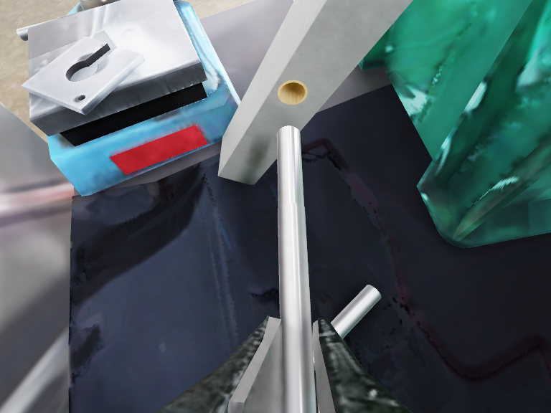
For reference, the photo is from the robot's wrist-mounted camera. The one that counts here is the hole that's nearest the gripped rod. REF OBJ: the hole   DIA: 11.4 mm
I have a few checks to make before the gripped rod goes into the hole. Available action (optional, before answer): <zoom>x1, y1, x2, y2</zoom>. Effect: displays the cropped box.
<zoom>220, 30, 410, 220</zoom>
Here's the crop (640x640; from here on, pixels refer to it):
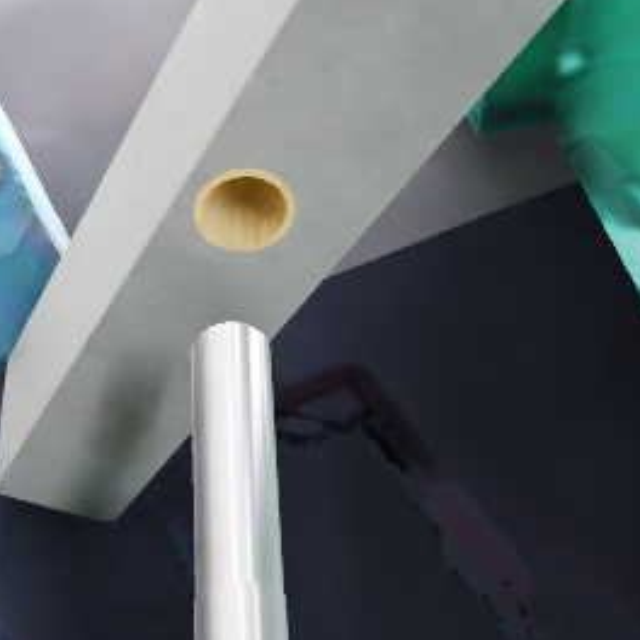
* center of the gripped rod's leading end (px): (230, 343)
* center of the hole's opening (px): (244, 212)
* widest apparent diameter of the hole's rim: 84 px
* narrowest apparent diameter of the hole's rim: 68 px
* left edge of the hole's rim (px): (202, 214)
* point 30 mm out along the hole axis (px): (249, 384)
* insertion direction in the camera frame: [0.01, -0.88, 0.47]
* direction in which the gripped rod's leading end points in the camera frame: [-0.01, -0.93, 0.37]
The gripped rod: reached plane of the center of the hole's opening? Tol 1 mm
no
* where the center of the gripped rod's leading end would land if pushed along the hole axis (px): (227, 222)
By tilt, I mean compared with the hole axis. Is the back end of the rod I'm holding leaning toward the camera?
No.
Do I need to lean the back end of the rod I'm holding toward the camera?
Yes.
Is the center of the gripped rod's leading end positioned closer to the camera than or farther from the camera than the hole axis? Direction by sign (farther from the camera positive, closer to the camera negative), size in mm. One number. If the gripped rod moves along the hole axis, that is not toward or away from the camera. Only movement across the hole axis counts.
+1.7
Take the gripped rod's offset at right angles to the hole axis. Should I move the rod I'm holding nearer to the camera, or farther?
I should move it nearer.
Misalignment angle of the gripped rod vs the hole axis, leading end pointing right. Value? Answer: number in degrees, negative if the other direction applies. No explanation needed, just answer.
-1
